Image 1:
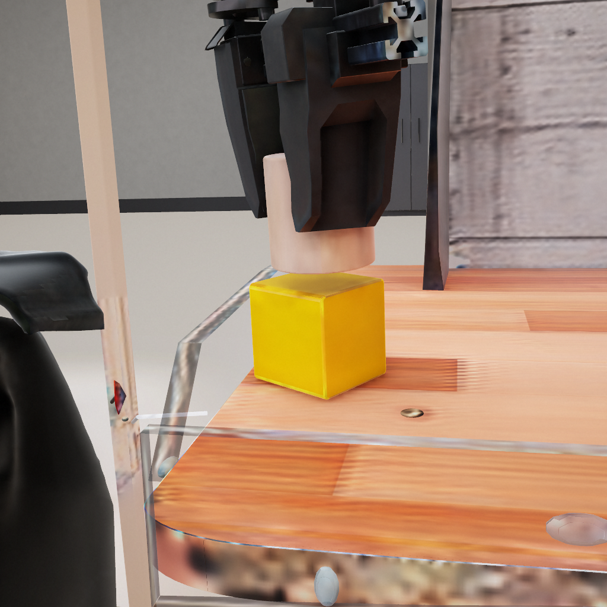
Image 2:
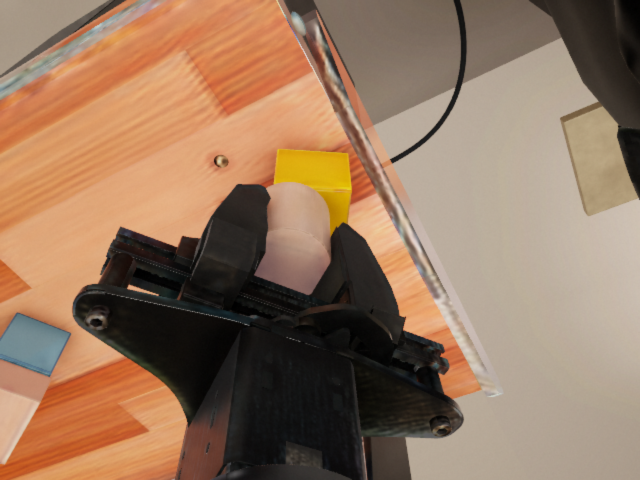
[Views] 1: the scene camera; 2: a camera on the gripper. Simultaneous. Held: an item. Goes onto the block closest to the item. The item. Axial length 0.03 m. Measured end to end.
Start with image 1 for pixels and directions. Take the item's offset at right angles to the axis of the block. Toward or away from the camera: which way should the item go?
Away from the camera
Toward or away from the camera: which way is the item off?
Toward the camera
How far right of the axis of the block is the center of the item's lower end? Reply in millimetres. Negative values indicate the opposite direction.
+2.1
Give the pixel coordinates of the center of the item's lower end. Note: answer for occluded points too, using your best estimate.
(323, 262)
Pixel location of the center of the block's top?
(316, 280)
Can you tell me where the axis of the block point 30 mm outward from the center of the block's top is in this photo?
(312, 177)
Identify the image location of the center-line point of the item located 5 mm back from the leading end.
(322, 245)
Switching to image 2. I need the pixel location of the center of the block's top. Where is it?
(310, 218)
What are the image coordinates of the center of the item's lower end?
(289, 216)
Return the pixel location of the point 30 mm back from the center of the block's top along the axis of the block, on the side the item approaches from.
(309, 268)
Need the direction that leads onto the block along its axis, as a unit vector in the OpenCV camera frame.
[0.00, -0.59, 0.81]
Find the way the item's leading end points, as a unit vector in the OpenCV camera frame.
[-0.01, -0.57, 0.82]
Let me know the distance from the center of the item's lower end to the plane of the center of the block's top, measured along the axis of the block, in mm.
7.0
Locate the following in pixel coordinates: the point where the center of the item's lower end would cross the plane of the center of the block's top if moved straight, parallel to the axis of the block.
(290, 205)
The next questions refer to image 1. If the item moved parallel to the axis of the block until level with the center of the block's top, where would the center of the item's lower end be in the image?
(324, 287)
